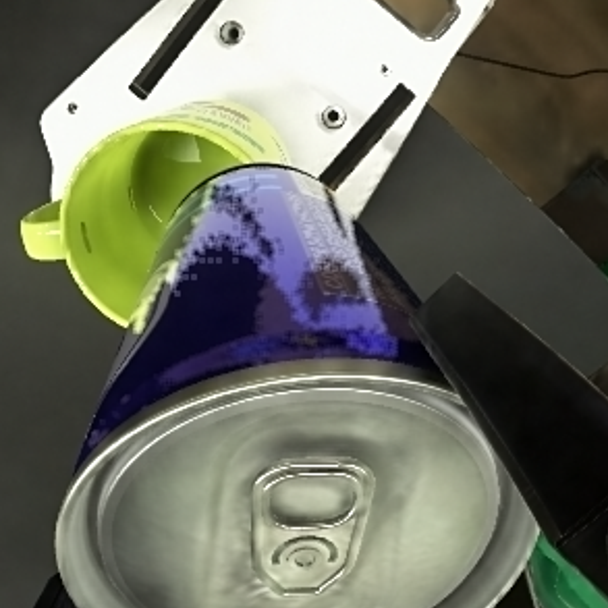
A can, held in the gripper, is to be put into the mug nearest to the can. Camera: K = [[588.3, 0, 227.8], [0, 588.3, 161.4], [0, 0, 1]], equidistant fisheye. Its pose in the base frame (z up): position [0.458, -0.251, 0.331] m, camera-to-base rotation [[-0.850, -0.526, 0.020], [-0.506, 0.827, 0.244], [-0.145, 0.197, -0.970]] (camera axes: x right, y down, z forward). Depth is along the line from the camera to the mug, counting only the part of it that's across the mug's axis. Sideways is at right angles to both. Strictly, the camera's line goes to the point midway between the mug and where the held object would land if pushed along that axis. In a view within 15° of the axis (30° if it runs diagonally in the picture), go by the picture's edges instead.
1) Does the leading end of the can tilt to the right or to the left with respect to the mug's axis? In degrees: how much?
6 deg left

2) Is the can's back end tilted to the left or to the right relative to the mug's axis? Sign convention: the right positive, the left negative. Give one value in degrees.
6

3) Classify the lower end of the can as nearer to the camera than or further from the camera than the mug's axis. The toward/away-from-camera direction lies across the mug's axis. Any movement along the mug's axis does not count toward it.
Nearer

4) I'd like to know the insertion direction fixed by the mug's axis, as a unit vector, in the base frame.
[0.00, 0.00, -1.00]

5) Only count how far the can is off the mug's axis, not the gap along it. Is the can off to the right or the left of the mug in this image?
The right

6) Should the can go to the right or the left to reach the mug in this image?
The left

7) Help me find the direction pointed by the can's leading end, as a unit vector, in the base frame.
[0.10, 0.10, -0.99]

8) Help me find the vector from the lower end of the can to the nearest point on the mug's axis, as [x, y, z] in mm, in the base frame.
[26.3, 31.9, 0.0]

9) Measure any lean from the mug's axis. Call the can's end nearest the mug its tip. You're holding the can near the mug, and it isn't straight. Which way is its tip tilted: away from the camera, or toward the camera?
away

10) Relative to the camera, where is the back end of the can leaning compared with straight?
Toward the camera

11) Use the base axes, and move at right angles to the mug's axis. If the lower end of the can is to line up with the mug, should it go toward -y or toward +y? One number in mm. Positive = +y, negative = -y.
32

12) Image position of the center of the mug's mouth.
(166, 238)

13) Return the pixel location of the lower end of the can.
(261, 259)

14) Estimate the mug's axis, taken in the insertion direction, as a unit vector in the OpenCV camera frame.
[0.14, -0.20, 0.97]

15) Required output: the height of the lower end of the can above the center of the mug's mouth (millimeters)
53

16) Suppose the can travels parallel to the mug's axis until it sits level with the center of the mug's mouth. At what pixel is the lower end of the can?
(274, 205)
